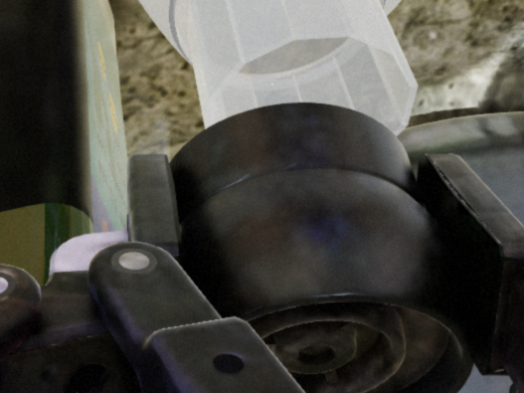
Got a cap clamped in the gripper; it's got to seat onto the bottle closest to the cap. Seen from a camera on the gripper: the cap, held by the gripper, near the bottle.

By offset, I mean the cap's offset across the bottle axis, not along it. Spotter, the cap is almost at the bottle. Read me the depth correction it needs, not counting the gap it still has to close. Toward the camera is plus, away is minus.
+5 mm
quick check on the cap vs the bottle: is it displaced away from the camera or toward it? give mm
away from the camera, 5 mm
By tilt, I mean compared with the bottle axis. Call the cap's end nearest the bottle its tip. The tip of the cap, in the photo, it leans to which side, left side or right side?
right
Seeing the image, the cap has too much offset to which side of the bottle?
The left
